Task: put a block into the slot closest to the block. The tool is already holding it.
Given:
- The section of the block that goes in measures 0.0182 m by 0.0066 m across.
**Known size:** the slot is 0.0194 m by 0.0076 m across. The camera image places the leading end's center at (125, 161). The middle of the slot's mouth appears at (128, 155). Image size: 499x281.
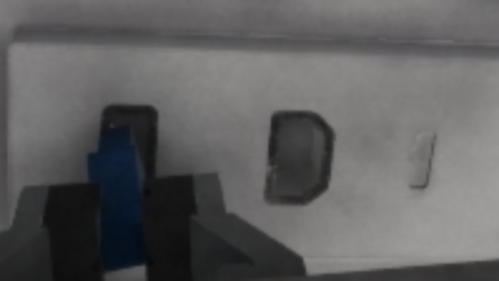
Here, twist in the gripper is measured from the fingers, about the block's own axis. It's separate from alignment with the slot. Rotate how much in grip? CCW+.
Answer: -10°
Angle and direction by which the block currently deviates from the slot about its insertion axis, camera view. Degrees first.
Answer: 15° counterclockwise
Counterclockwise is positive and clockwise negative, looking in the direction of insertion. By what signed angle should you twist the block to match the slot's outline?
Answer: -15°
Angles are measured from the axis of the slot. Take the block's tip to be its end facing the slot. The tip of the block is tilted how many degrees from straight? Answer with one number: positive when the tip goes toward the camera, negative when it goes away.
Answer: +5°
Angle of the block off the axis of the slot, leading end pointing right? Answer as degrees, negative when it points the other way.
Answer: -2
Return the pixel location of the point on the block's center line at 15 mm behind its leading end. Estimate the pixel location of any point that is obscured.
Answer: (124, 207)
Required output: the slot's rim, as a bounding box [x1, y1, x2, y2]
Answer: [109, 114, 147, 195]
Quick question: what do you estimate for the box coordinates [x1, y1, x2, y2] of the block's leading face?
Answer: [99, 123, 150, 198]
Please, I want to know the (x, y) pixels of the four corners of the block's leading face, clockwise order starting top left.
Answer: (99, 130), (130, 123), (150, 192), (120, 198)
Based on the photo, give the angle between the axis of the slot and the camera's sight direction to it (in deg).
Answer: 30
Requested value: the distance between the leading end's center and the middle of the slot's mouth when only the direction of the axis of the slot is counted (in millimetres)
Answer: 2.4
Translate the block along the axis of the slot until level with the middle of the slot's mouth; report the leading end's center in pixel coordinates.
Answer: (125, 156)
